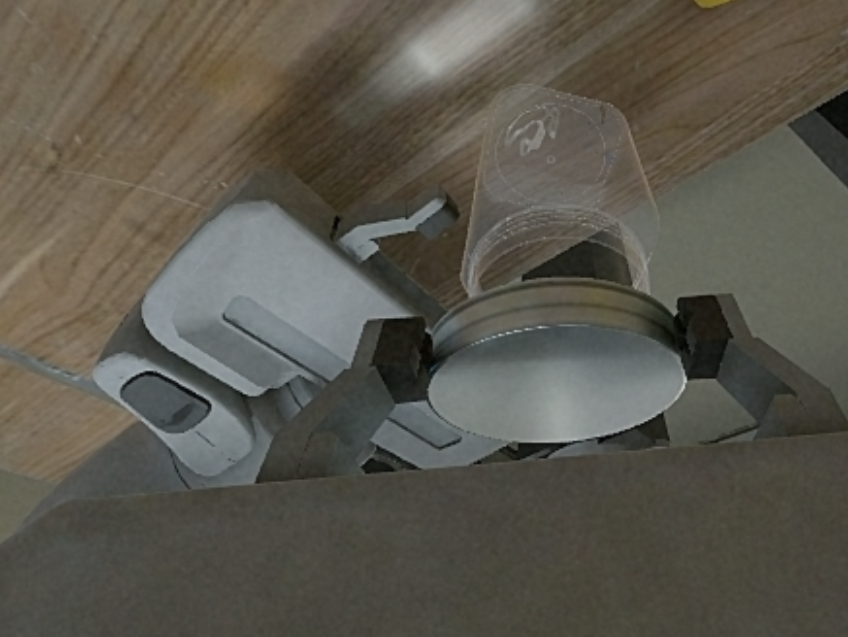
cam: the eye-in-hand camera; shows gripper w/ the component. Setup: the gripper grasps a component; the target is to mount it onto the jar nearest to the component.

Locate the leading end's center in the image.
[555, 354]
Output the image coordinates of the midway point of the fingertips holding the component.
[552, 316]
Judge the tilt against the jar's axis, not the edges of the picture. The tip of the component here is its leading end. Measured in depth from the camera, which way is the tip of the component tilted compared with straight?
Toward the camera
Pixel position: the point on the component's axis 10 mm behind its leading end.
[557, 381]
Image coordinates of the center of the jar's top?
[560, 307]
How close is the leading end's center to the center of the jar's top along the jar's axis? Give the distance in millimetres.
36.8 mm
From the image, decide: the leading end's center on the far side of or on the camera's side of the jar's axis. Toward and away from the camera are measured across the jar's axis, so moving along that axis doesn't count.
camera's side
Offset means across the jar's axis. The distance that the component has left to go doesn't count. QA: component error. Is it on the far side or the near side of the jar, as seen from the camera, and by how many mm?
Near side, 16.5 mm
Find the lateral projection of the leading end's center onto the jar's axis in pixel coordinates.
[565, 381]
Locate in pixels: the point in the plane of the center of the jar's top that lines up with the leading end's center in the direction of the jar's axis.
[552, 279]
